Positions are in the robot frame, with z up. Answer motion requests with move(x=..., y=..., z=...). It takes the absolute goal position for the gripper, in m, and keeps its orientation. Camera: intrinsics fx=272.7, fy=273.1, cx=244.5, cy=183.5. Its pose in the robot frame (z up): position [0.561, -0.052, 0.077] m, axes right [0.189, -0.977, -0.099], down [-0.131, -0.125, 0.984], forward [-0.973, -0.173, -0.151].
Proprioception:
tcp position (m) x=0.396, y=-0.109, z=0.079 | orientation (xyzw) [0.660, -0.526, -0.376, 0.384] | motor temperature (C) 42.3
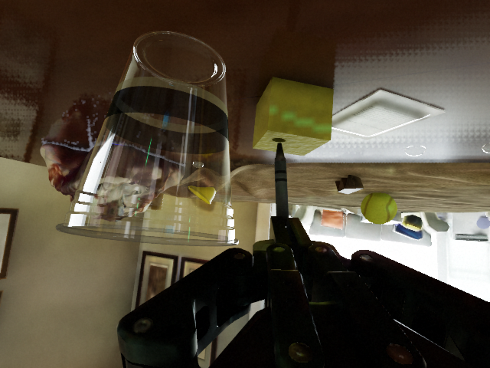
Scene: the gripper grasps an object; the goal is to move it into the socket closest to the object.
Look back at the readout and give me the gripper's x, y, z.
x=0.396, y=-0.109, z=0.079
